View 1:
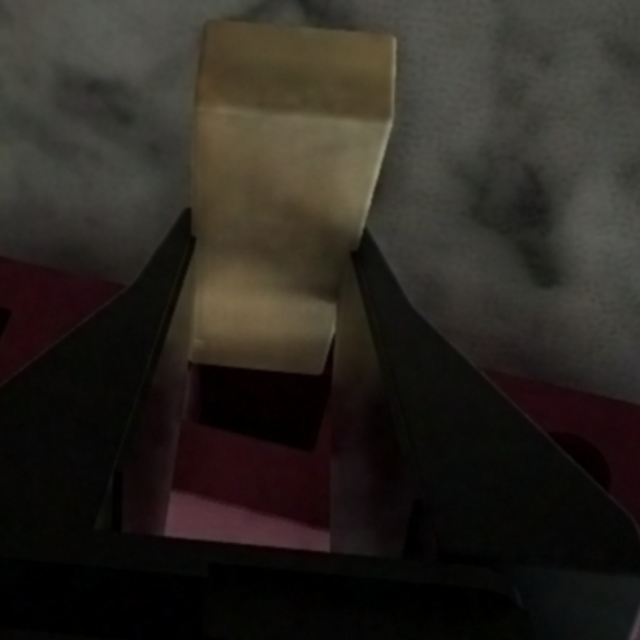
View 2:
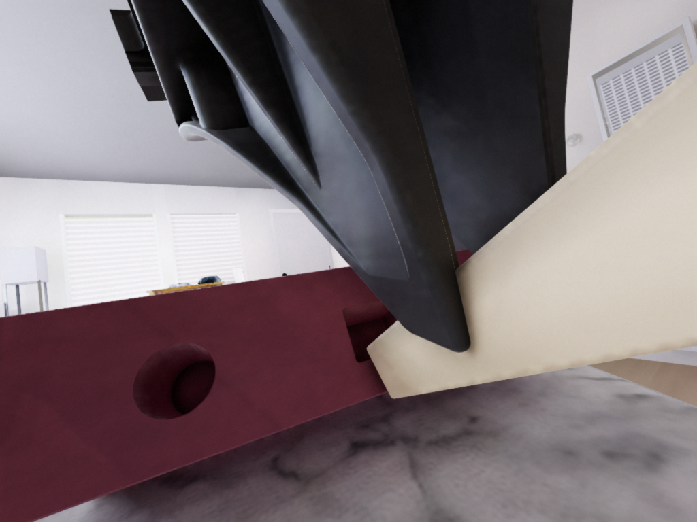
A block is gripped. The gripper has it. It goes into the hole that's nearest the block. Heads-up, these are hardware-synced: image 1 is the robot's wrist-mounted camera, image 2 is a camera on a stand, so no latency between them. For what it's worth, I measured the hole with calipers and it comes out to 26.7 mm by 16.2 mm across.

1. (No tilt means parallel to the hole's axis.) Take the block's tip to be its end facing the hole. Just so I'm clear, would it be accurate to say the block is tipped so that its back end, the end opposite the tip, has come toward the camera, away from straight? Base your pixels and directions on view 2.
Yes

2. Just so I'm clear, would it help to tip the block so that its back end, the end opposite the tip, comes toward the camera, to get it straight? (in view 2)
No

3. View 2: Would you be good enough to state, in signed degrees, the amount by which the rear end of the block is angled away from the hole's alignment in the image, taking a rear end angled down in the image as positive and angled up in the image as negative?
-3°

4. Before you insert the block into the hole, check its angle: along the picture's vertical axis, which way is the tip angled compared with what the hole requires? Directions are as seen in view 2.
Down

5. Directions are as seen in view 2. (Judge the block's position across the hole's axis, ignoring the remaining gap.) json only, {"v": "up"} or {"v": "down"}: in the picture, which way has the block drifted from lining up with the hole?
{"v": "down"}

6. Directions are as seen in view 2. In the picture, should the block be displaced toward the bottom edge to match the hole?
No

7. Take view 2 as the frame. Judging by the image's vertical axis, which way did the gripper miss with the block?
Down

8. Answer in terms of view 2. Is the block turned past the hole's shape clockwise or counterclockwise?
counterclockwise

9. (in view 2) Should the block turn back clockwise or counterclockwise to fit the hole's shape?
clockwise

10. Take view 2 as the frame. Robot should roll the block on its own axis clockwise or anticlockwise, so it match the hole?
clockwise
